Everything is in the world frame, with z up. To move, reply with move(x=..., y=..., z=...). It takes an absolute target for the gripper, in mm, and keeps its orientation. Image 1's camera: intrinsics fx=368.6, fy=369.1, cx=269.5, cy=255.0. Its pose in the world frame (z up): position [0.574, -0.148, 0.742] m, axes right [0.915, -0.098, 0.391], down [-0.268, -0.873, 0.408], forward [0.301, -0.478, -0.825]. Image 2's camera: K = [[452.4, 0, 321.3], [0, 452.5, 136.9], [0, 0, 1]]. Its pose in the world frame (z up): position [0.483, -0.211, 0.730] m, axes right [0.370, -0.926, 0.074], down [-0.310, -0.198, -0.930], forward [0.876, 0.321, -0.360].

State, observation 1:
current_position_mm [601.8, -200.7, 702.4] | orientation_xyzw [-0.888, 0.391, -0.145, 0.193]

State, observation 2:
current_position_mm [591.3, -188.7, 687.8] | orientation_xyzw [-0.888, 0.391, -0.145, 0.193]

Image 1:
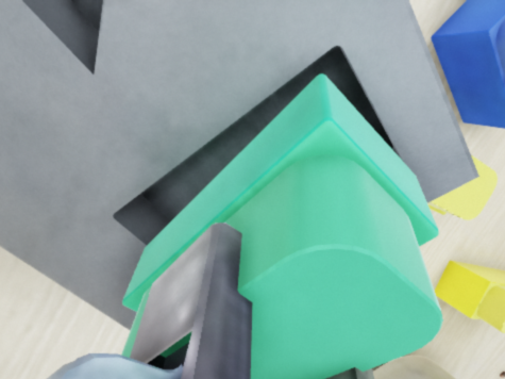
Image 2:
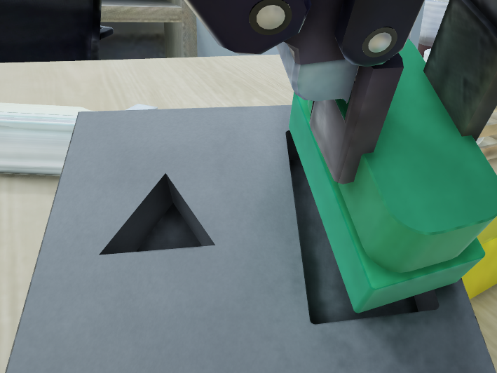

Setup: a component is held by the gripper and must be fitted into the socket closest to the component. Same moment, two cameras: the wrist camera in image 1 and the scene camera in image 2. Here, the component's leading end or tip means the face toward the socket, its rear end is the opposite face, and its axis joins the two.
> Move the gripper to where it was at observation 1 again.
move(x=601.8, y=-200.7, z=702.4)
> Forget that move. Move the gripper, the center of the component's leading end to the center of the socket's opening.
move(x=591.1, y=-185.1, z=682.7)
